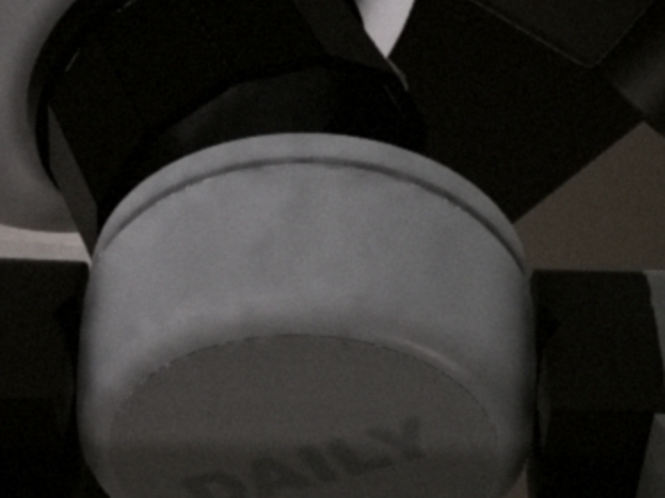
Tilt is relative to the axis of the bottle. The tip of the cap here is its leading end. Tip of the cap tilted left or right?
Right
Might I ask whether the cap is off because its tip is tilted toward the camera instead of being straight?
No
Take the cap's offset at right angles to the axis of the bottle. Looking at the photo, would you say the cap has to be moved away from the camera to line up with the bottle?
No
